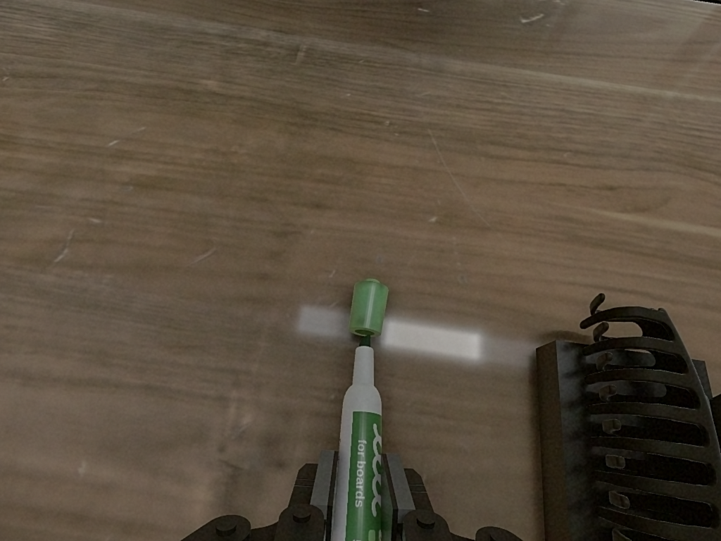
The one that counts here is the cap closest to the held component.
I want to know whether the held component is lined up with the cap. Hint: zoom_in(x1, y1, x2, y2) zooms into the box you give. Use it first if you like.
zoom_in(310, 290, 410, 390)
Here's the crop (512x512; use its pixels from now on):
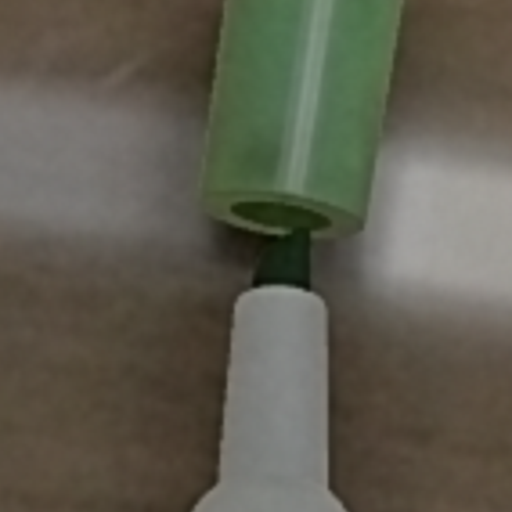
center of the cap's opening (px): (281, 216)
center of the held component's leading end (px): (293, 229)
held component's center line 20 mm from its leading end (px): (284, 452)
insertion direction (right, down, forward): [0.15, -0.91, 0.39]
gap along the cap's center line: 0.0023 m
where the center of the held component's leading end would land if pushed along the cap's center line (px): (297, 204)
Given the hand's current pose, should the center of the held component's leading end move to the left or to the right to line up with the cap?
left
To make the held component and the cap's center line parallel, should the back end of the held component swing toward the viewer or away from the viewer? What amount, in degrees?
away, 9°
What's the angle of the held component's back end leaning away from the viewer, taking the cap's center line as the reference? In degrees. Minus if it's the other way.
-9
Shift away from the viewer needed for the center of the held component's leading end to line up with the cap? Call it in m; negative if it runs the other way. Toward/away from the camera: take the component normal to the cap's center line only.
+0.0053
